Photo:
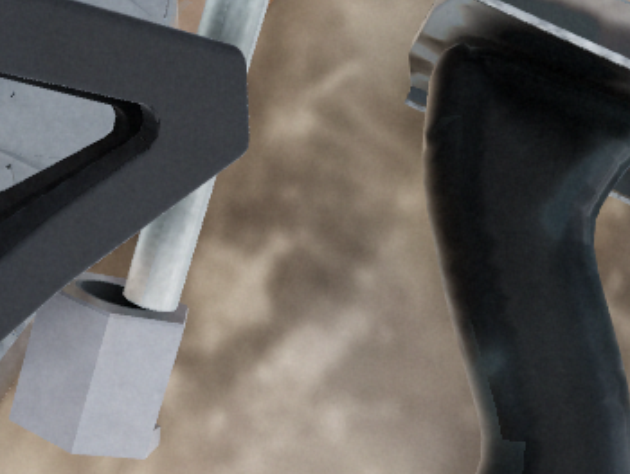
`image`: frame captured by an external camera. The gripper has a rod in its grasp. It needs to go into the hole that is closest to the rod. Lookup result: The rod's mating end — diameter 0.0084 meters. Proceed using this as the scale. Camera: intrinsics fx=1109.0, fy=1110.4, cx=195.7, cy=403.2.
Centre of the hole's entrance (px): (119, 294)
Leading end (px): (148, 305)
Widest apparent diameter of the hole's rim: 81 px
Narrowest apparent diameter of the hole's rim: 19 px
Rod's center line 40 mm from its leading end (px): (227, 36)
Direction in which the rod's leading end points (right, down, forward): [-0.29, 0.90, 0.32]
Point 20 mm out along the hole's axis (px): (154, 169)
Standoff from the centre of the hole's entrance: 1.4 mm
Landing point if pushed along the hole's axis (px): (145, 314)
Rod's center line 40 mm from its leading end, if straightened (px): (226, 35)
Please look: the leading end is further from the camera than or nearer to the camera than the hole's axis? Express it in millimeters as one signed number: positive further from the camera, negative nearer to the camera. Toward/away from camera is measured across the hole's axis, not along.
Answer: -7.1
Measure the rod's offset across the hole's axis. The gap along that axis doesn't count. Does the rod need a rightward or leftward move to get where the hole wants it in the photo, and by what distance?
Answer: Leftward, 4.7 mm
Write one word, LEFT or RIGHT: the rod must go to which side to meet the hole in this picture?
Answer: LEFT
